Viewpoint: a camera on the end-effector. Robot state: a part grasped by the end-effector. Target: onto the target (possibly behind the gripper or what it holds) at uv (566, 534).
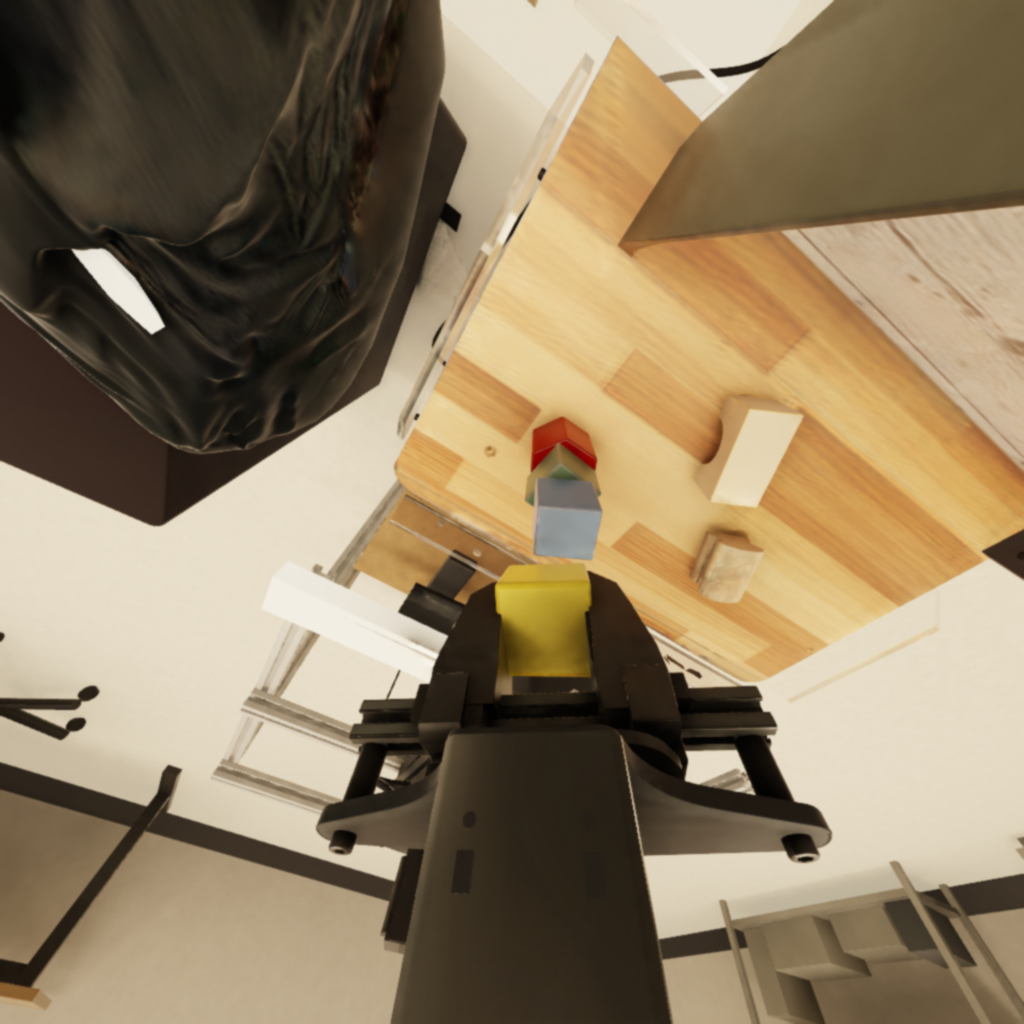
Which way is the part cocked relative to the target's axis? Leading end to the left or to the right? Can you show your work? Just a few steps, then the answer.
Leading end at [548, 602]
20 mm back along its center line: [544, 620]
If it were straight, that would be at [548, 646]
The difference has a component of 2.5 px to the left
At about 3.06 px/mm, that's 2.5 / 3.06 = 0.8 mm
Its rear end leans asin(0.8 / 20) = 2° that way, so its leading end points to the right
=> Right
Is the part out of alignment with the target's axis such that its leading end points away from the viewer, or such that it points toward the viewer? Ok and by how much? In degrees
Away, 29°
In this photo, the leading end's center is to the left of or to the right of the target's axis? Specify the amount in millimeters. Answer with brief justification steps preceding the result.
Leading end at [548, 602], target at [566, 534]
Gap along the axis ≈ 42.1 mm
Pushed straight on, it lands at [549, 536]
Its miss has a component of 17.3 px to the left
Scale that way ≈ 2.15 px/mm
Offset = 17.3 / 2.15 = 8.0 mm
=> Left, 8.0 mm
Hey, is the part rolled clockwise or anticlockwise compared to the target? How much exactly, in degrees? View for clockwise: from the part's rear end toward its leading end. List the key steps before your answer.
Across its leading end, its midline runs from [510, 602] to [587, 601]
Matched to the target, that would run from [510, 596] to [587, 608]
So it's rolled about 10° anticlockwise
=> Anticlockwise, 10°
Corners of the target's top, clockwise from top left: [537, 505], [603, 511], [593, 561], [532, 556]
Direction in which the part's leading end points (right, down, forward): [0.16, -0.06, 0.99]
